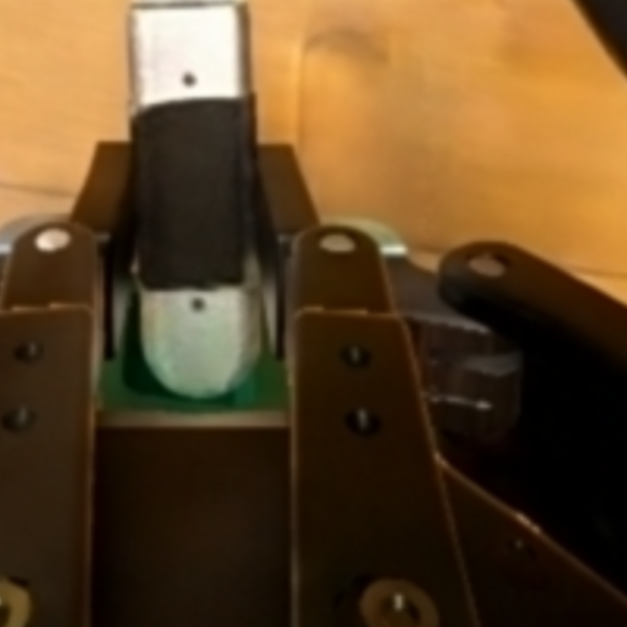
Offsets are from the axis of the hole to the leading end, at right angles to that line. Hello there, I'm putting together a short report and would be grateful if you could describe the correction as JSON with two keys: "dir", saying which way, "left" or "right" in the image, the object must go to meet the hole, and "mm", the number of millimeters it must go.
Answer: {"dir": "left", "mm": 4.0}
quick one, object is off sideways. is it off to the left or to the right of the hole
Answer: to the right
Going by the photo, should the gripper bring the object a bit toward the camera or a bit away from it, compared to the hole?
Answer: A bit away from the camera, 8.4 mm.
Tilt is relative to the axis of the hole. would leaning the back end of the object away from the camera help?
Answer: no
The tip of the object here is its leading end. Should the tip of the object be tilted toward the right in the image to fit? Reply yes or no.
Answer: no
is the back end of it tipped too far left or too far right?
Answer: left
